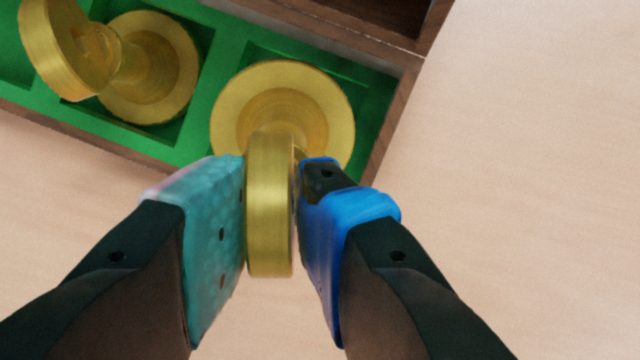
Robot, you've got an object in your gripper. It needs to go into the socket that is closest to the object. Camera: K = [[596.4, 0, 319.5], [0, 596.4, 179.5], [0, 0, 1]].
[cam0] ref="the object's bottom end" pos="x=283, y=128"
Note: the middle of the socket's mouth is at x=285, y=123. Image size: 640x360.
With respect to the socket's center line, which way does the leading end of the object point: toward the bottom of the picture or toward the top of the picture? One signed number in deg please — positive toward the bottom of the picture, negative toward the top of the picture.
-14
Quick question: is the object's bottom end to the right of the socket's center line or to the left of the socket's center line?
right
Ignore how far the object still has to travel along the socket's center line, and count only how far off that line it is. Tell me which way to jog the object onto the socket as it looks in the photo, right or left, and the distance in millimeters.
Left, 3.7 millimeters
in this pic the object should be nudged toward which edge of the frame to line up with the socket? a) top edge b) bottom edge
a
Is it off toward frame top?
No
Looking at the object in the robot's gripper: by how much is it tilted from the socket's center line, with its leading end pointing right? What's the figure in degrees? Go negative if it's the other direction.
-6
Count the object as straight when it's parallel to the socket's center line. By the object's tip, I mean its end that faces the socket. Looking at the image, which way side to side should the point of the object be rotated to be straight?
Right
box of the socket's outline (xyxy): [203, 38, 369, 207]
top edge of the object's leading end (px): x=282, y=57
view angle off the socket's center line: 8 deg
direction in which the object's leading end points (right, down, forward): [-0.02, -0.33, 0.95]
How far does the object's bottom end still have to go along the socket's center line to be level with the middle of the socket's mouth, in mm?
Can't tell exactly when looking along the axis: probably 17 to 38 mm. A side view would settle it.
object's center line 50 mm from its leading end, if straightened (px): x=247, y=127
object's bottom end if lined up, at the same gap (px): x=270, y=122
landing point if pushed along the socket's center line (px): x=296, y=128
